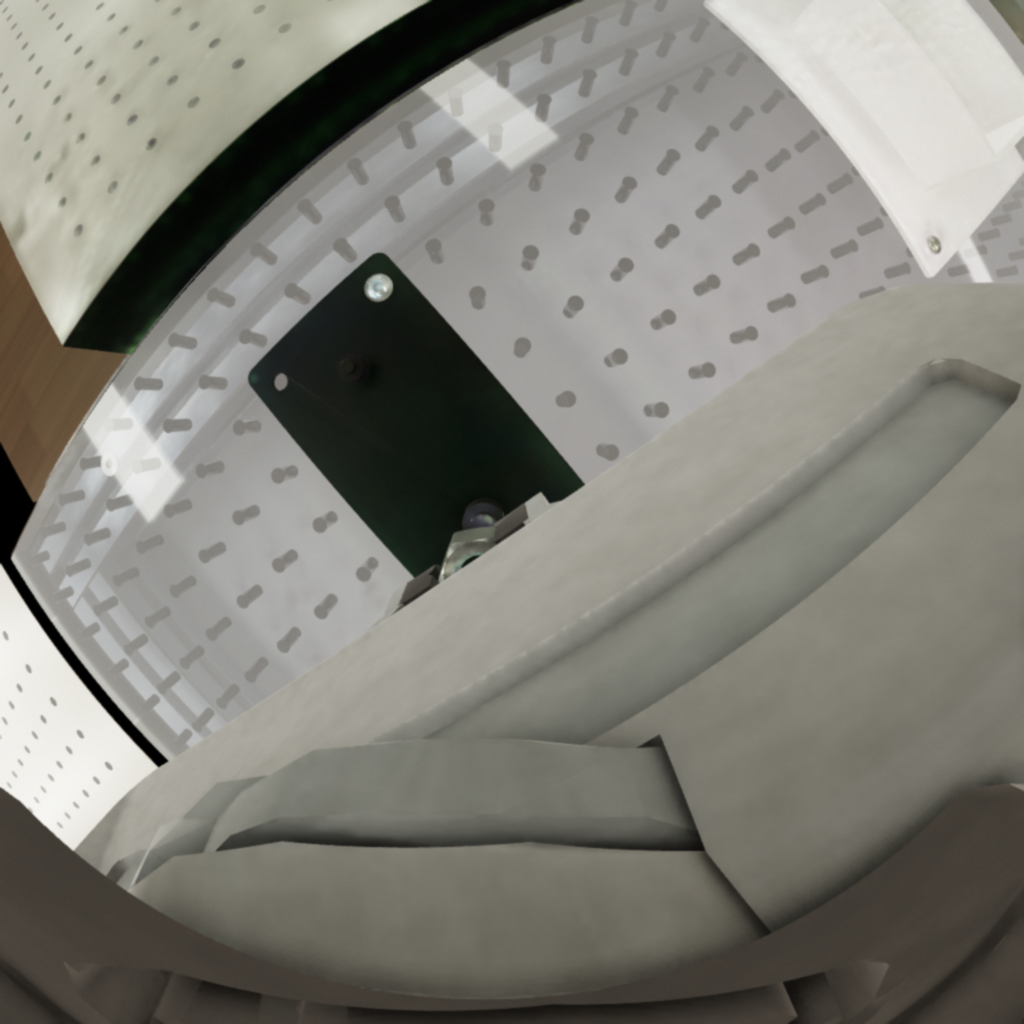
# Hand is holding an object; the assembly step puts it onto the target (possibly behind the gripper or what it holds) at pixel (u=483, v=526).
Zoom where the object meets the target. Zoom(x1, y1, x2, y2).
zoom(410, 500, 540, 630)
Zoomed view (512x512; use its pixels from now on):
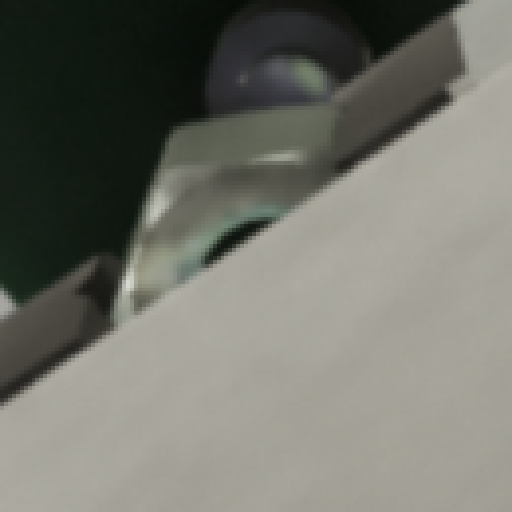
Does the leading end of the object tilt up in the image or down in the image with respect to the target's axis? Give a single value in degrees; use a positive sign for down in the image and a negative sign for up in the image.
-5
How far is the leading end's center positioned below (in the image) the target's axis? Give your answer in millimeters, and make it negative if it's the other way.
2.3
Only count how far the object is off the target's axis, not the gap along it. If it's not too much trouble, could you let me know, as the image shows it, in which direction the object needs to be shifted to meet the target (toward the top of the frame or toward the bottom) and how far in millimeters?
Toward the top of the frame, 2.3 mm
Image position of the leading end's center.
(278, 241)
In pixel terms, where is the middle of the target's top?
(288, 105)
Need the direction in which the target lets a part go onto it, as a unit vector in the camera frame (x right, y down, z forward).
[-0.03, -0.18, 0.98]
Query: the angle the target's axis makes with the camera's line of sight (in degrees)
12°
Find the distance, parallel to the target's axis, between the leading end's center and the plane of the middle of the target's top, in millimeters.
Unclear when looking along the axis: roughly 24 to 42 mm. A side view would help.
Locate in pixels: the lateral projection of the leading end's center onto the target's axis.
(278, 208)
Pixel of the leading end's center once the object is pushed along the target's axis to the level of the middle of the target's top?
(288, 132)
